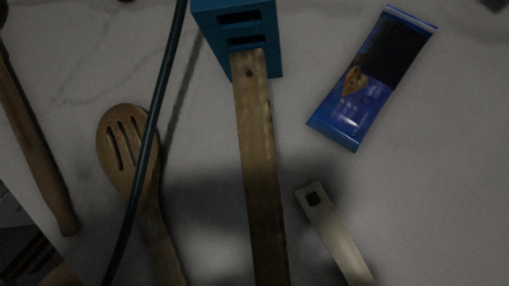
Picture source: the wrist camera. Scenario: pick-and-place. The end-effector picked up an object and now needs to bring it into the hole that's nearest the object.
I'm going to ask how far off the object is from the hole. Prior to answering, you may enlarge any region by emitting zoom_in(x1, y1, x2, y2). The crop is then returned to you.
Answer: zoom_in(190, 0, 370, 180)
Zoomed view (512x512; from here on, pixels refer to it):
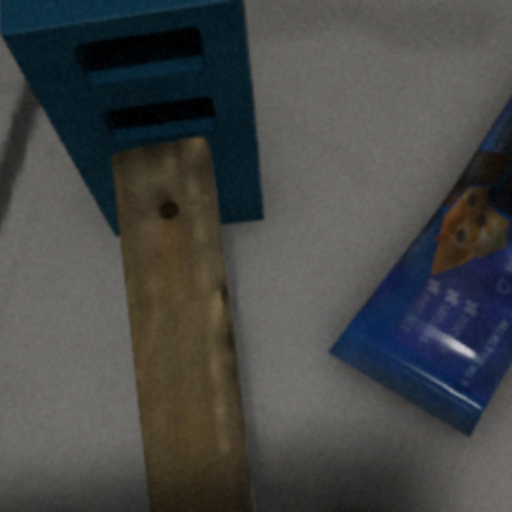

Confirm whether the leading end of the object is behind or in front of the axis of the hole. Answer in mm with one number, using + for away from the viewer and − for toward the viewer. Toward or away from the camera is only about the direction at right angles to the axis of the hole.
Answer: -6.2

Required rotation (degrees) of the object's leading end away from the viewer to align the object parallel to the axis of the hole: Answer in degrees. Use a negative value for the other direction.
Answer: -1.2

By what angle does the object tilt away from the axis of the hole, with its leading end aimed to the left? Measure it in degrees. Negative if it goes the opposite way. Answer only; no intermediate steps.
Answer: 3.3

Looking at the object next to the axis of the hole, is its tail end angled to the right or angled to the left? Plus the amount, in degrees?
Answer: 3.3° right

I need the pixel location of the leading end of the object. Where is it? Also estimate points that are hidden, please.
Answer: (161, 151)

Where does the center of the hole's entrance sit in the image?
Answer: (160, 119)

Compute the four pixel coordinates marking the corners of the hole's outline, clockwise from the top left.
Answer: (99, 111), (211, 95), (217, 128), (113, 142)

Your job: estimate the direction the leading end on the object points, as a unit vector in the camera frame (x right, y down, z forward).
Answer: [-0.11, -0.97, 0.22]

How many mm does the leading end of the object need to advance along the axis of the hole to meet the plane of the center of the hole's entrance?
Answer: 12.8 mm

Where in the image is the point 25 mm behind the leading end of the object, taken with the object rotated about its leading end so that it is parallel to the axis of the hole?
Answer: (165, 244)

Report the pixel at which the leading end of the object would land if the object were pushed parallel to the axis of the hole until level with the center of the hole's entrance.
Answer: (158, 105)
